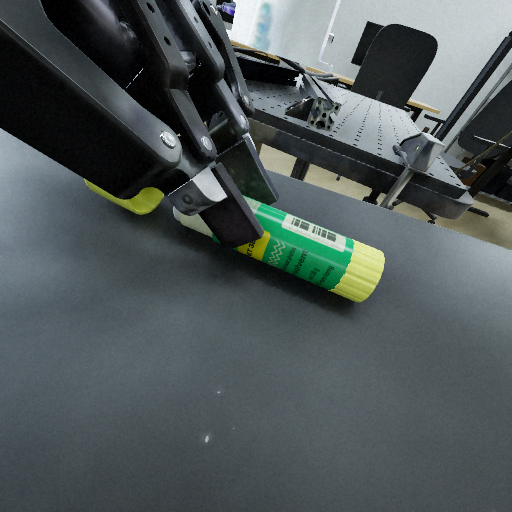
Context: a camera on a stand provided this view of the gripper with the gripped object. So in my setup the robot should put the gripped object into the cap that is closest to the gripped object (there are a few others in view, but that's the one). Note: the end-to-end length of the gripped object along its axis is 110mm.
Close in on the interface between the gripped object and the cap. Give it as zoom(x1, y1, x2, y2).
zoom(80, 110, 360, 390)
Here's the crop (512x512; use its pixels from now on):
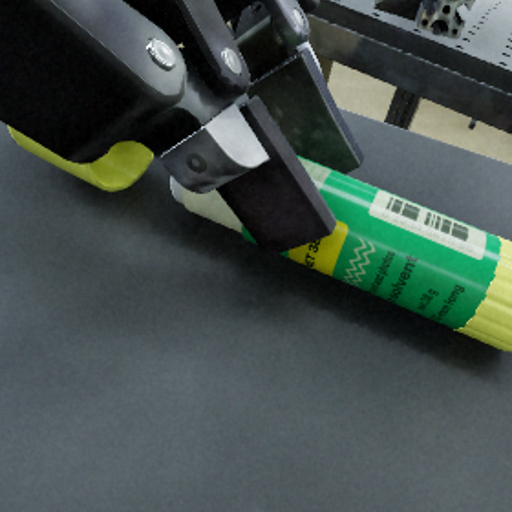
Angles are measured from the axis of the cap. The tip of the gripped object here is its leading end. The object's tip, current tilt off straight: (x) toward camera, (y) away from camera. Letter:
x
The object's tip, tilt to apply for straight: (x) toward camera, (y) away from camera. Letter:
y
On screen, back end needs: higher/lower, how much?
Lower, 3°
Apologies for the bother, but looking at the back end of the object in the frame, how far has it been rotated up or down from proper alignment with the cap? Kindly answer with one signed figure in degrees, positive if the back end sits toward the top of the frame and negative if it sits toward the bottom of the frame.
+3°
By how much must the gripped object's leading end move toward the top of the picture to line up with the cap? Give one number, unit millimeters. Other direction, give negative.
-3.4
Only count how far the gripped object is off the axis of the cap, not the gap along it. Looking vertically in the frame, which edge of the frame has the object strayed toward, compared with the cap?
The top edge
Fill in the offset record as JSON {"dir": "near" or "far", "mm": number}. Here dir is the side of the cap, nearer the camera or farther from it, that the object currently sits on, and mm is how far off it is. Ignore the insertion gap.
{"dir": "far", "mm": 6.8}
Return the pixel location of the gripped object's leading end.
[192, 165]
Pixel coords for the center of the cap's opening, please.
[125, 145]
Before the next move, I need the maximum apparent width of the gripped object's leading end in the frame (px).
80 px
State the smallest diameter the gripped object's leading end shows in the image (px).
36 px
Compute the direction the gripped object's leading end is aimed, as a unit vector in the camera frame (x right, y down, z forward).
[-0.92, -0.39, 0.08]
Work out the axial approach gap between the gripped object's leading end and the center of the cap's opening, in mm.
18.9 mm
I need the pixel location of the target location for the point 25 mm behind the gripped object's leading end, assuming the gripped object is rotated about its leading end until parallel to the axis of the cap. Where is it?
[261, 198]
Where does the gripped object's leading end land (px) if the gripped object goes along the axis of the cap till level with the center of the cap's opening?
[142, 141]
